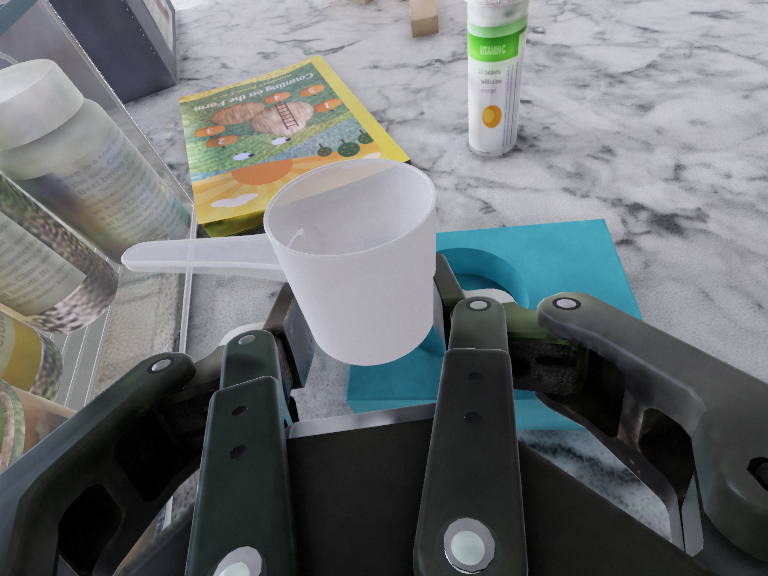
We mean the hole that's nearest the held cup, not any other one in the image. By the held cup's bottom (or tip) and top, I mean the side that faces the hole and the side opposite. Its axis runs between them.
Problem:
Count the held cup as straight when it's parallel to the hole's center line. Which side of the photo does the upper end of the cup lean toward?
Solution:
The right.
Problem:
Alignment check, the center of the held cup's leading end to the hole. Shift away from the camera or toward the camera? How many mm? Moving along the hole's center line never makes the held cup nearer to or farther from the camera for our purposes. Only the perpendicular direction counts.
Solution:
Away, 4 mm
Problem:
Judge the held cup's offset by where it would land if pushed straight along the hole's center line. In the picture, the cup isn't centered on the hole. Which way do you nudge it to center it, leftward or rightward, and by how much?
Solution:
Rightward, 32 mm
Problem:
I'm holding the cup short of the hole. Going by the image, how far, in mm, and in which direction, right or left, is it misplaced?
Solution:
32 mm, left
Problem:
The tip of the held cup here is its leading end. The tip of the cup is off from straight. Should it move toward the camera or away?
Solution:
away
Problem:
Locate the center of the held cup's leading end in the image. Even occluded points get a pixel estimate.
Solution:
(372,314)
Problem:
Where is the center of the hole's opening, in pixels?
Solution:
(458,298)
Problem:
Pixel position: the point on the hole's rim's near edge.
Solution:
(476,358)
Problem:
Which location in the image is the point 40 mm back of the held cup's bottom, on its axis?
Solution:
(353,223)
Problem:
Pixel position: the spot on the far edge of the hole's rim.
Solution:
(443,249)
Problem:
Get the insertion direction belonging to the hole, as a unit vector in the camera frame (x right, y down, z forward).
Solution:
[0.18, 0.57, 0.80]
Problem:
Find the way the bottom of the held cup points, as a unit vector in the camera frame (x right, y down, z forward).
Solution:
[0.12, 0.69, 0.71]
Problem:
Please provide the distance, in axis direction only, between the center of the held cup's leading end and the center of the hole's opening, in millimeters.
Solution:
6 mm
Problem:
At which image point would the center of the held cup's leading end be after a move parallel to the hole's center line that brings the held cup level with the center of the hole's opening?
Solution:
(376,323)
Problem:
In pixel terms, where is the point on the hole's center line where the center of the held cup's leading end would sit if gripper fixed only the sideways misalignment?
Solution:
(457,288)
